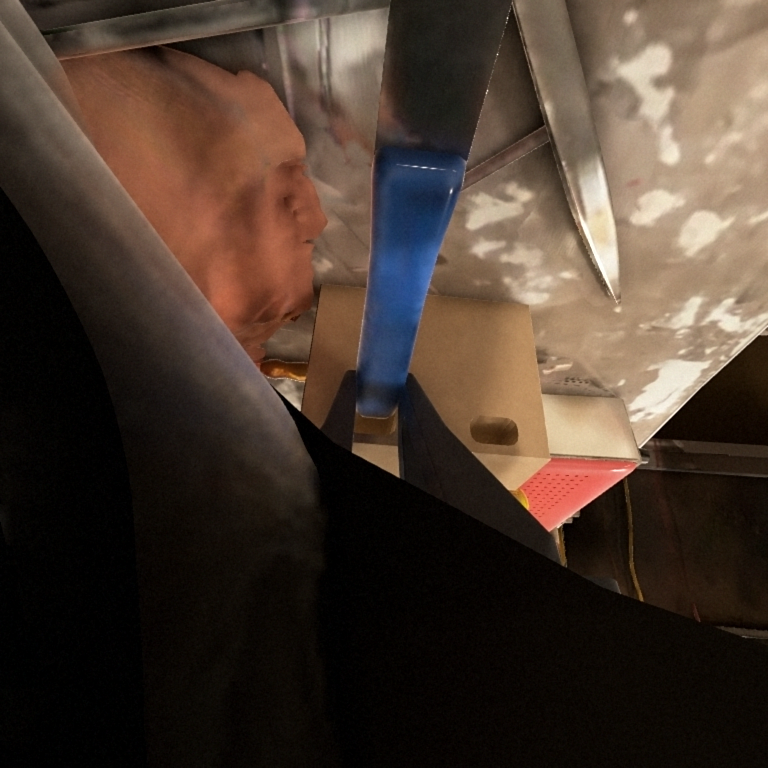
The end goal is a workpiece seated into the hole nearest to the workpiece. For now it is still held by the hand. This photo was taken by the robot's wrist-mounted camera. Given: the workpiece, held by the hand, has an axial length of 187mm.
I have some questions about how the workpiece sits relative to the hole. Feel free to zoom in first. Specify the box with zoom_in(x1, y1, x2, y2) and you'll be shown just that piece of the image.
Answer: zoom_in(290, 310, 450, 470)
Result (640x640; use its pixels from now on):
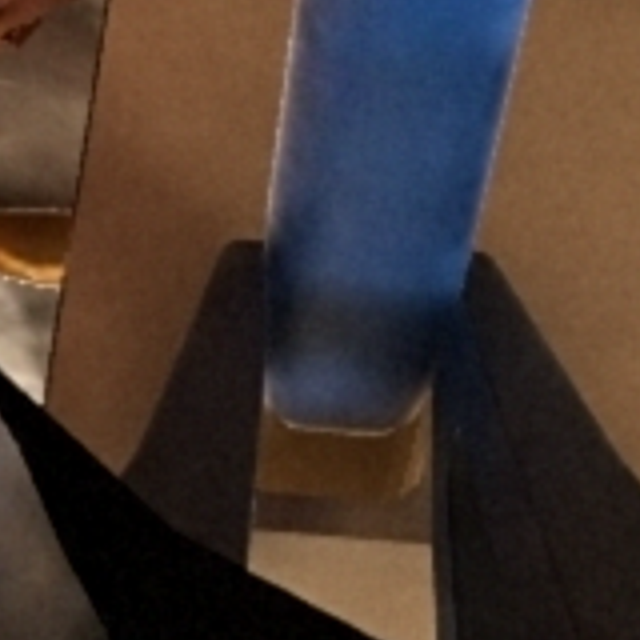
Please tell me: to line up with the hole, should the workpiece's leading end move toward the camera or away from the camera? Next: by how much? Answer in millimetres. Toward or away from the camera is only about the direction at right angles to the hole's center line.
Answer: toward, 2 mm
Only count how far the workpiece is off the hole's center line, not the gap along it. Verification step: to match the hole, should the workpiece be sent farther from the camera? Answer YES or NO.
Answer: NO
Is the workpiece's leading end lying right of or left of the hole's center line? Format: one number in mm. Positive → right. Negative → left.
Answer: 0
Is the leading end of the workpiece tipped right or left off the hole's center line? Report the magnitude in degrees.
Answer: left, 1°
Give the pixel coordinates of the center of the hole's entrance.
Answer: (326, 439)
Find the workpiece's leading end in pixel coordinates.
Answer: (336, 408)
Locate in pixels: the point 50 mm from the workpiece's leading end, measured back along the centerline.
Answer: (399, 81)
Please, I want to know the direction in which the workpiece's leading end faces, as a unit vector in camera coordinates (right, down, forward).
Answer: [-0.10, 0.49, 0.86]
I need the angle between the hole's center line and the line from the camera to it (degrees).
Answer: 25°
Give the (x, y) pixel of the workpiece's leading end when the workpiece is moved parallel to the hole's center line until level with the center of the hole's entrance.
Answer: (334, 422)
